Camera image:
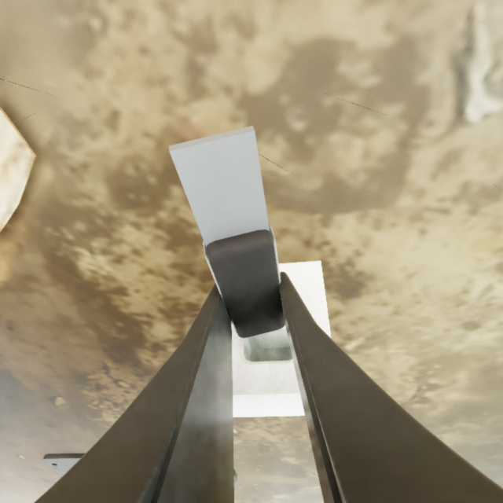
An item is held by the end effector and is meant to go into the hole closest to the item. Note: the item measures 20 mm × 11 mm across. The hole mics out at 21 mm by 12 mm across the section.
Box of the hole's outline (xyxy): [243, 331, 297, 361]
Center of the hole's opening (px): [270, 346]
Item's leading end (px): [260, 324]
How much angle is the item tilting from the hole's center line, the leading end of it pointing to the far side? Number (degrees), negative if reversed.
0
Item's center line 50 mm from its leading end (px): [239, 246]
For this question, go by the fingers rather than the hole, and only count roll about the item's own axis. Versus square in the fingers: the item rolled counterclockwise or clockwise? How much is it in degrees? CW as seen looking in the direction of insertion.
Counterclockwise, 7°
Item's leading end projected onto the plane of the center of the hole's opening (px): [261, 329]
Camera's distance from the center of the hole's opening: 14.4 cm
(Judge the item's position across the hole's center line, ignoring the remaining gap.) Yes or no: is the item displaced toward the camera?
No
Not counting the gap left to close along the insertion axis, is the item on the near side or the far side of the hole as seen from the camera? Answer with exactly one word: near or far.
far
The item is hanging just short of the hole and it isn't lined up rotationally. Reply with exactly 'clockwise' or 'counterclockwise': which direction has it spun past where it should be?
counterclockwise
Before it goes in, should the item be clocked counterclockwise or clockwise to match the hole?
clockwise
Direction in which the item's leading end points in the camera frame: [0.14, 0.61, 0.78]
